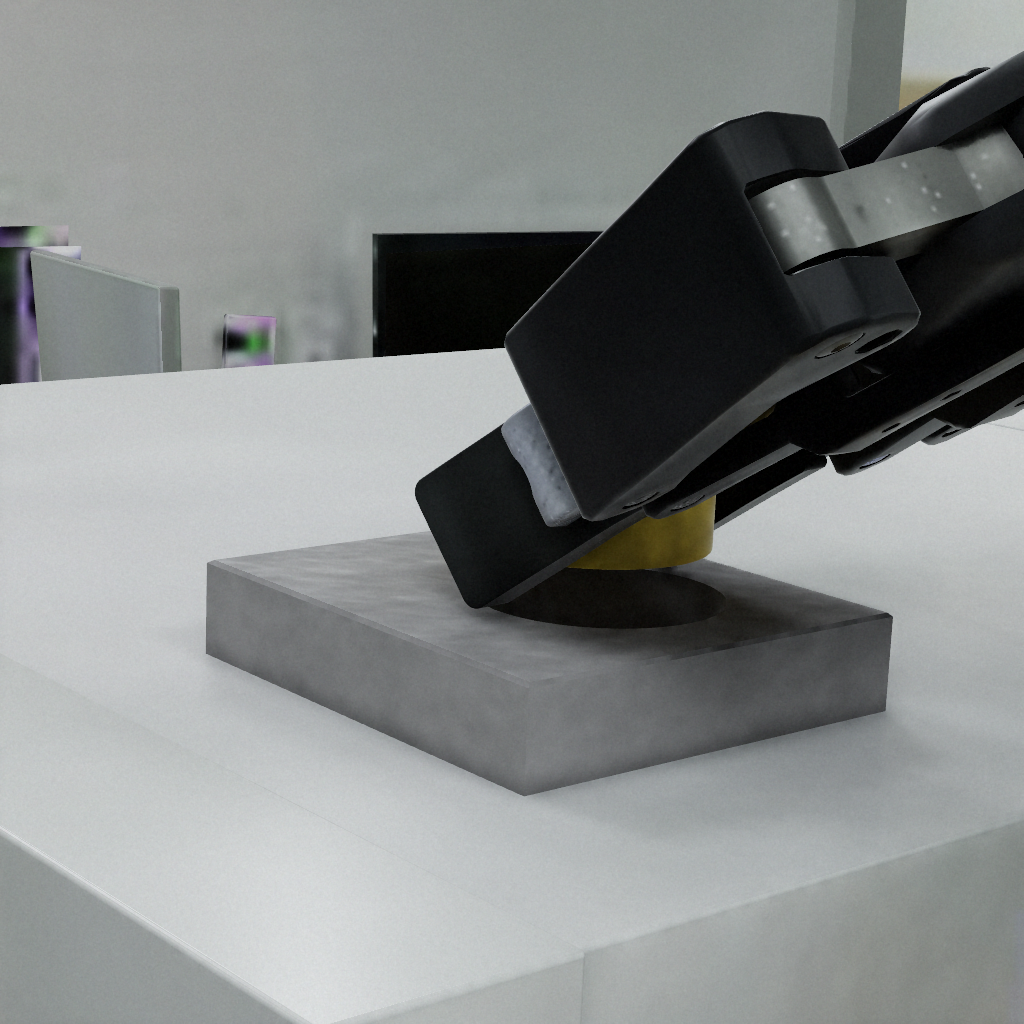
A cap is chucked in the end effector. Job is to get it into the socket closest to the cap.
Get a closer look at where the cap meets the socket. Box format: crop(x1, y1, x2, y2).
crop(400, 330, 860, 790)
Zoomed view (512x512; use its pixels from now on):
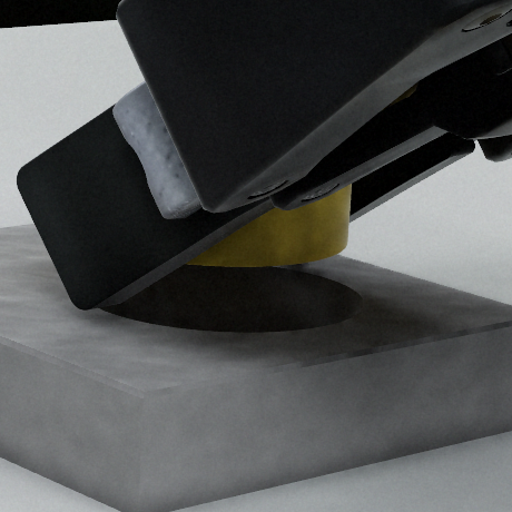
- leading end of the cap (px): [210, 236]
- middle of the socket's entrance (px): [221, 294]
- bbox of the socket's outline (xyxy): [79, 261, 364, 332]
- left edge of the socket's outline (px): [79, 287]
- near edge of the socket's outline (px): [220, 331]
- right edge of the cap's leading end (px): [347, 244]
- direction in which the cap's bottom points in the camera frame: [-0.05, 0.98, 0.20]
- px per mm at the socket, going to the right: 7.1
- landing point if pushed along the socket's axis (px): [207, 292]
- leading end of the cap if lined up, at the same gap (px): [224, 237]
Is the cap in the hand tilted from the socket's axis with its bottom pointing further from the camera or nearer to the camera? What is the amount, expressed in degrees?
1° nearer
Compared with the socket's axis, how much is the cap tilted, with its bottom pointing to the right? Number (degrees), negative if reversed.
0
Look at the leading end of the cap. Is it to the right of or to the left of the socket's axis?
left
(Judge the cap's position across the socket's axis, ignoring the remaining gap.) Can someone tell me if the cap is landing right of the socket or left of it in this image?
It's landing left of it.
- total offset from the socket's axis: 2.0 mm
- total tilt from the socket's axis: 1°
